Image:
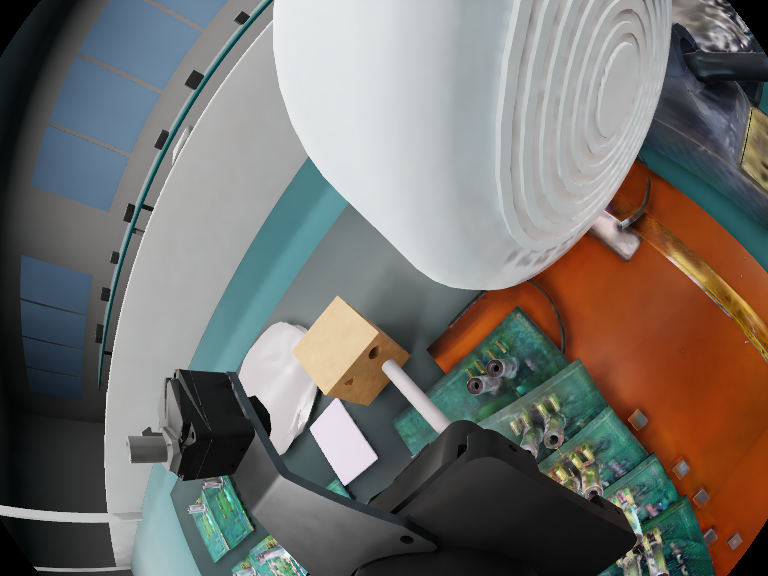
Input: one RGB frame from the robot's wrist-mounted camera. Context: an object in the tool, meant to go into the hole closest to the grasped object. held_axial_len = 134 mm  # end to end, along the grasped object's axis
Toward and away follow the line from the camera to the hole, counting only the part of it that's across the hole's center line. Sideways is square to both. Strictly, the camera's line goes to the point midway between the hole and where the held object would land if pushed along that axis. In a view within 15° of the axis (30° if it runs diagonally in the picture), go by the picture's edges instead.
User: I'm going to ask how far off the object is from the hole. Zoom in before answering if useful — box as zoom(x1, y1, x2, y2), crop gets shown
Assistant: zoom(340, 310, 440, 410)
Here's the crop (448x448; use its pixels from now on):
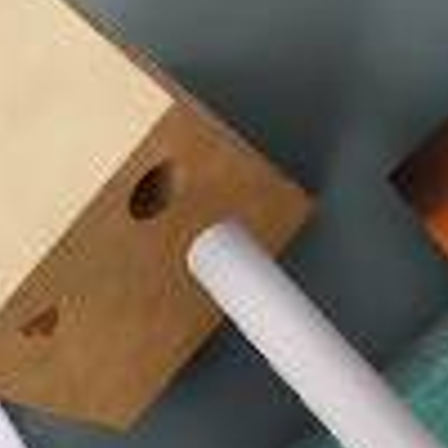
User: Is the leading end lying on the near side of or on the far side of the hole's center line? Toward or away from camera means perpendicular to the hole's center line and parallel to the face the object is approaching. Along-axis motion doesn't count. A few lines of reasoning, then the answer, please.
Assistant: Leading end at (212, 243), hole at (158, 189)
Gap along the axis ≈ 8.3 mm
Pushed straight in, it lands at (176, 210)
Its miss has a component of 28.0 px to the far side
Scale that way ≈ 3.35 px/mm
Offset = 28.0 / 3.35 = 8.4 mm
Answer: far side
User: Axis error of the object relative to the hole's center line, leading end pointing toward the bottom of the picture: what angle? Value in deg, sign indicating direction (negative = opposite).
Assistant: -5
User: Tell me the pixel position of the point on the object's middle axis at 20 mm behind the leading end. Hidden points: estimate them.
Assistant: (293, 335)
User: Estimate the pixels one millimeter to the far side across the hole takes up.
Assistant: 3.5
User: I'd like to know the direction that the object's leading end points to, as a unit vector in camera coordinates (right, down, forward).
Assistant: [-0.56, -0.51, 0.64]
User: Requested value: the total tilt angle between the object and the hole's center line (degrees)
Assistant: 6
